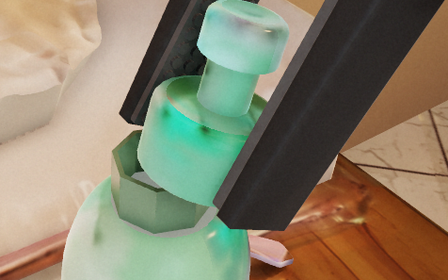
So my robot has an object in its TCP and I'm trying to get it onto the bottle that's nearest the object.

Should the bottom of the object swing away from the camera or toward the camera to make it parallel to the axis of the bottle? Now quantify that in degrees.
Away, 8 degrees

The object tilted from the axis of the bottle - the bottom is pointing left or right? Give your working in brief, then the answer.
Bottom at (202, 166)
30 mm back along its center line: (236, 59)
If it were straight, that would be at (212, 63)
The difference has a component of 23.5 px right
At about 4.36 px/mm, that's 23.5 / 4.36 = 5.4 mm
Its top leans asin(5.4 / 30) = 10° that way, so its bottom points left
Final answer: Left

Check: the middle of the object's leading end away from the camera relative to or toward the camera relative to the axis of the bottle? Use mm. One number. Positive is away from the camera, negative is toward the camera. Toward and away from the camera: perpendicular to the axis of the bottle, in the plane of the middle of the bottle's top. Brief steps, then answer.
Bottom at (202, 166), bottle at (163, 157)
Gap along the axis ≈ 5.9 mm
Pushed straight on, it lands at (200, 184)
Its miss has a component of 24.2 px toward the camera
Scale that way ≈ 2.49 px/mm
Offset = 24.2 / 2.49 = 9.7 mm
Final answer: -9.7
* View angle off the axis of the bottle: 51 degrees
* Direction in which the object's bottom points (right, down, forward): [-0.25, 0.89, 0.39]
